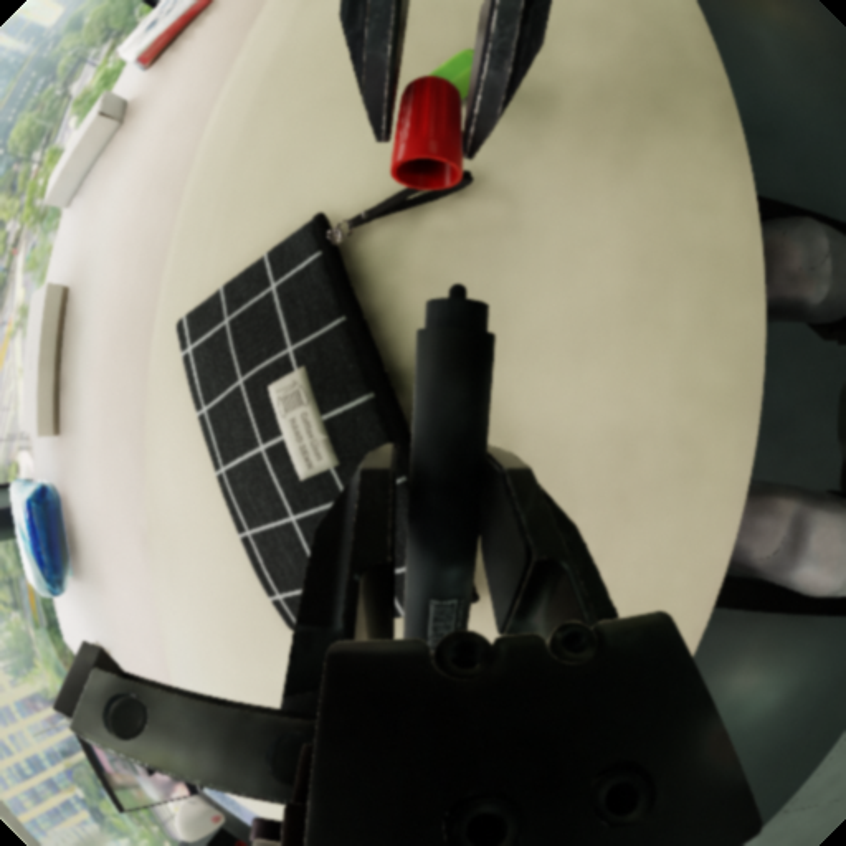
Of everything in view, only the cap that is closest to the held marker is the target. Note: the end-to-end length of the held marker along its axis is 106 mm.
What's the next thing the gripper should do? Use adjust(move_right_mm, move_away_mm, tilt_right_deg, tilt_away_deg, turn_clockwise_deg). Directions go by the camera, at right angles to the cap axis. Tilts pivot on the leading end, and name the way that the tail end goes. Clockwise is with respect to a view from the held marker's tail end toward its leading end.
adjust(-9.4, 2.8, 0, -2, 0)
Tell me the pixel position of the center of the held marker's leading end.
(458,283)
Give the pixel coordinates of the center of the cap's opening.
(426,174)
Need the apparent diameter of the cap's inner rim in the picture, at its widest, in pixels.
62
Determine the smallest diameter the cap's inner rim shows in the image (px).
30
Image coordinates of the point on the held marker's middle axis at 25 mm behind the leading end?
(452,385)
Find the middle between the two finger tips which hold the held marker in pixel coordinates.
(442,446)
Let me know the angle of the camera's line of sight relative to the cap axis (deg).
59
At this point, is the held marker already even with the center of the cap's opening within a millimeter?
no
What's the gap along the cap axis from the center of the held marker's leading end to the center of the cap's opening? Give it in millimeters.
32.4 mm
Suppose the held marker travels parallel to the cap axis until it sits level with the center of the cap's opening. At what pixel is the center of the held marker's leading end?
(462,170)
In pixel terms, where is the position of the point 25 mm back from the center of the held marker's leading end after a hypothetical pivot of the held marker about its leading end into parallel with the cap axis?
(453,385)
